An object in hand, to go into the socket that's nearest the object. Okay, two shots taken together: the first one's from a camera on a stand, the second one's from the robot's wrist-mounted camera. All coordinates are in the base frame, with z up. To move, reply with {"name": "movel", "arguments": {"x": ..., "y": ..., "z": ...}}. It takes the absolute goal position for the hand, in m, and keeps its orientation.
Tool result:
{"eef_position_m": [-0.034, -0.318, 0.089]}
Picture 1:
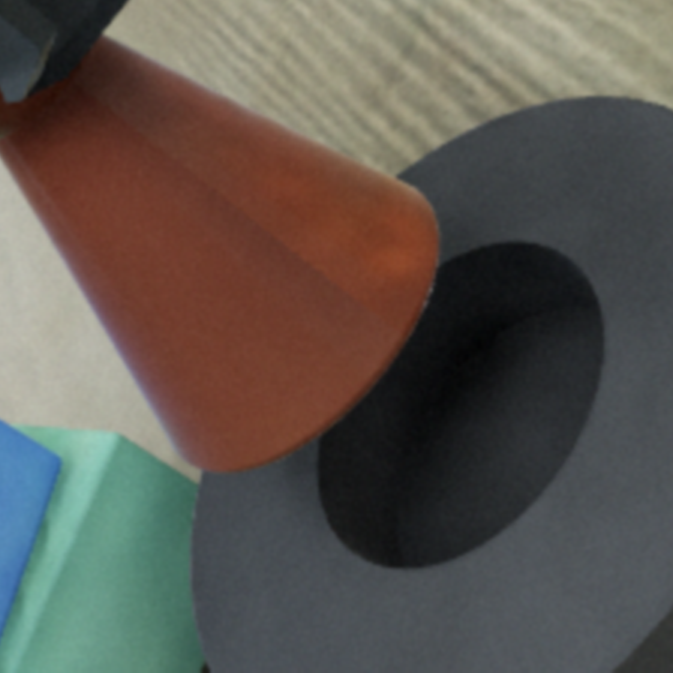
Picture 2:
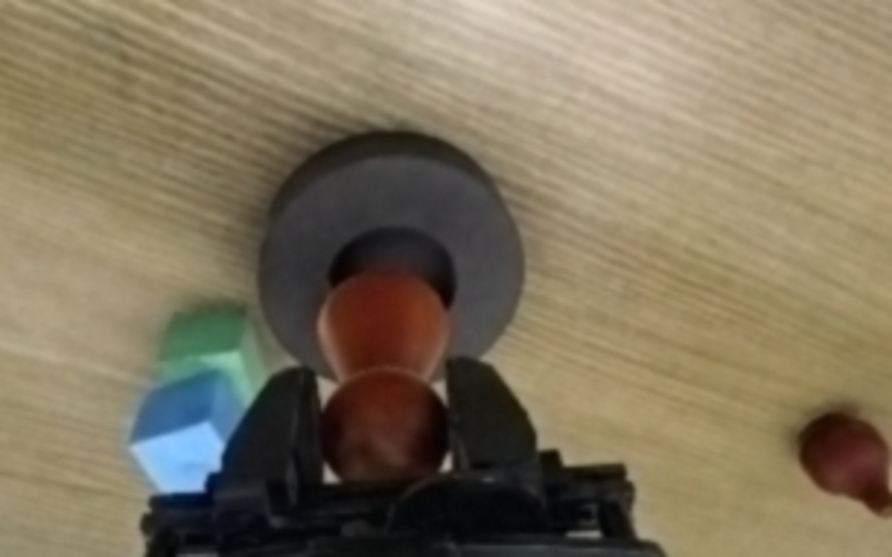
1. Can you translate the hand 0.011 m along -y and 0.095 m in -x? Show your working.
Now at [-0.034, -0.318, 0.089]
Move by [-0.095, -0.011, 0.000]
x: -0.034 - 0.095 = -0.129
y: -0.318 - 0.011 = -0.329
z: 0.089 + 0.000 = 0.089
Answer: {"name": "movel", "arguments": {"x": -0.129, "y": -0.329, "z": 0.089}}

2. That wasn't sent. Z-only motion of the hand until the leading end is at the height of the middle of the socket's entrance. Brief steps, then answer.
Now at [-0.034, -0.318, 0.089]
Move by [0.000, 0.000, -0.021]
x: -0.034 + 0.000 = -0.034
y: -0.318 + 0.000 = -0.318
z: 0.089 - 0.021 = 0.068
Answer: {"name": "movel", "arguments": {"x": -0.034, "y": -0.318, "z": 0.068}}
